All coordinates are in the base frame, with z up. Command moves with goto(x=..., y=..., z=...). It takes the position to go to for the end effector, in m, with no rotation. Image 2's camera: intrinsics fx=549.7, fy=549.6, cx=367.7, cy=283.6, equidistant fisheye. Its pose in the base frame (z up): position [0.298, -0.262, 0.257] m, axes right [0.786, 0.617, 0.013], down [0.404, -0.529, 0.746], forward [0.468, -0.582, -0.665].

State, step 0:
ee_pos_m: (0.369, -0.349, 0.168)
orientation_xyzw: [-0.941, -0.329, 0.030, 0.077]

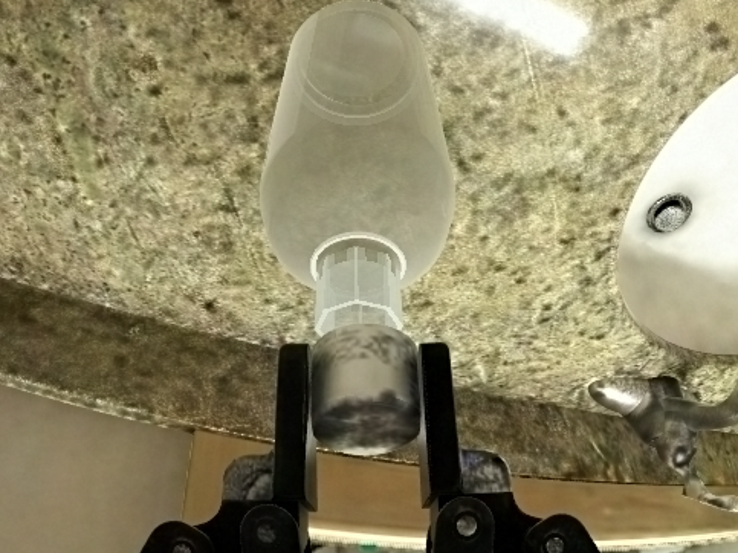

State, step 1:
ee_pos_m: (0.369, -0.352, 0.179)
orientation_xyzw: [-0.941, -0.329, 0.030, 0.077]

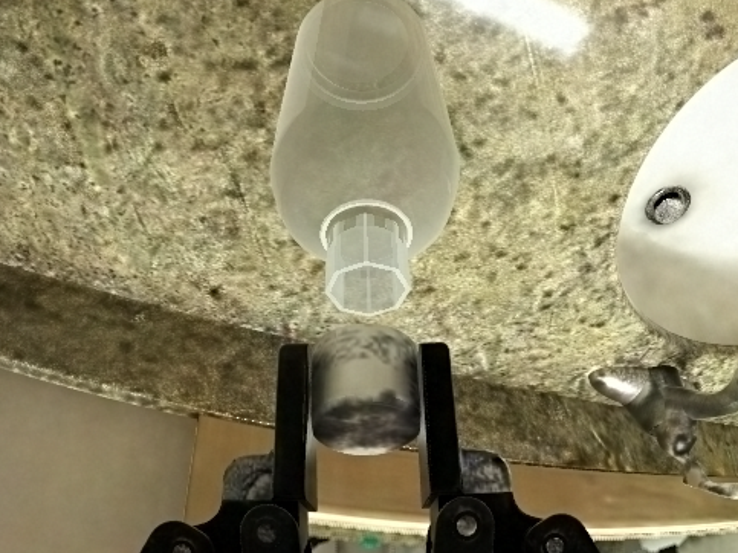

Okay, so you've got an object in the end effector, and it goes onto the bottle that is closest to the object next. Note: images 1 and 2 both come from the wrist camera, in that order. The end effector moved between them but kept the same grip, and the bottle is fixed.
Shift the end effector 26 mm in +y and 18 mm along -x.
goto(x=0.351, y=-0.326, z=0.179)
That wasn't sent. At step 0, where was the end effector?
(0.369, -0.349, 0.168)
